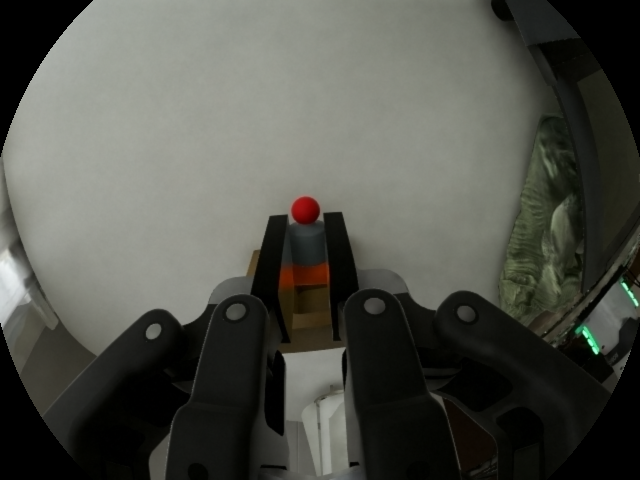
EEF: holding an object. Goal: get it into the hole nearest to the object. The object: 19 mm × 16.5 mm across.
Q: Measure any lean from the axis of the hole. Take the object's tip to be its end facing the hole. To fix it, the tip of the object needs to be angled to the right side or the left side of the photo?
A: It needs to be angled to the right side.
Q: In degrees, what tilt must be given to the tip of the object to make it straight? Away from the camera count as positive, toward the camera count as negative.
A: +5°
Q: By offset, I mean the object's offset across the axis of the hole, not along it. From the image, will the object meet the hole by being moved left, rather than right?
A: Yes
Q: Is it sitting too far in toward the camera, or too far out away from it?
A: Too far in toward the camera
